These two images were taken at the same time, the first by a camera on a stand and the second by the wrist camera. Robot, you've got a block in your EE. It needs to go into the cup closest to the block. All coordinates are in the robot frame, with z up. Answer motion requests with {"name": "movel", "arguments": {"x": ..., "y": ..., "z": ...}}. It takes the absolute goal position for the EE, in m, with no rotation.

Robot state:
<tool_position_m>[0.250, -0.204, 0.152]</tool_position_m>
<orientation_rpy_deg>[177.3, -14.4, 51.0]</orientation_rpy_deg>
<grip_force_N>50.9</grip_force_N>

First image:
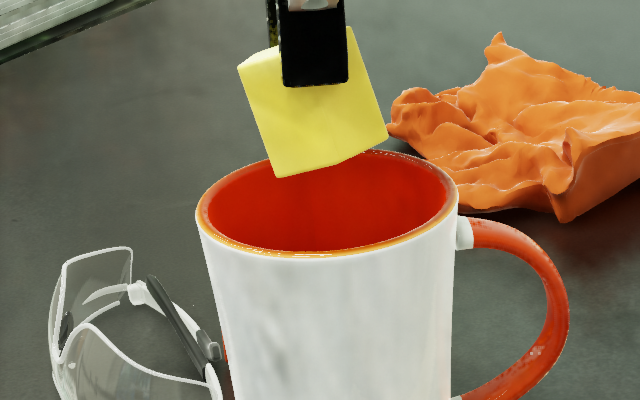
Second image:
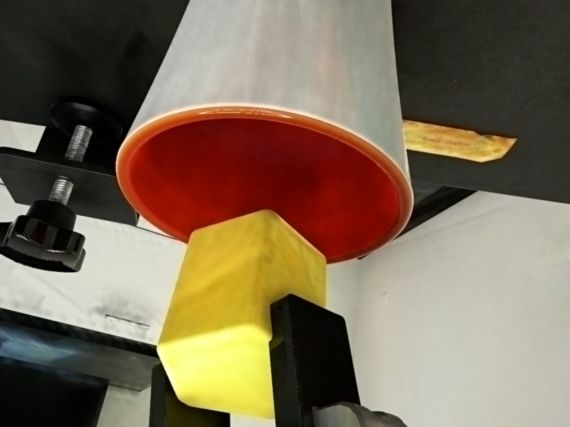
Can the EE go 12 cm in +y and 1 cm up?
{"name": "movel", "arguments": {"x": 0.250, "y": -0.084, "z": 0.162}}
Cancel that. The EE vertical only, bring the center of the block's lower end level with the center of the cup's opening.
{"name": "movel", "arguments": {"x": 0.250, "y": -0.204, "z": 0.136}}
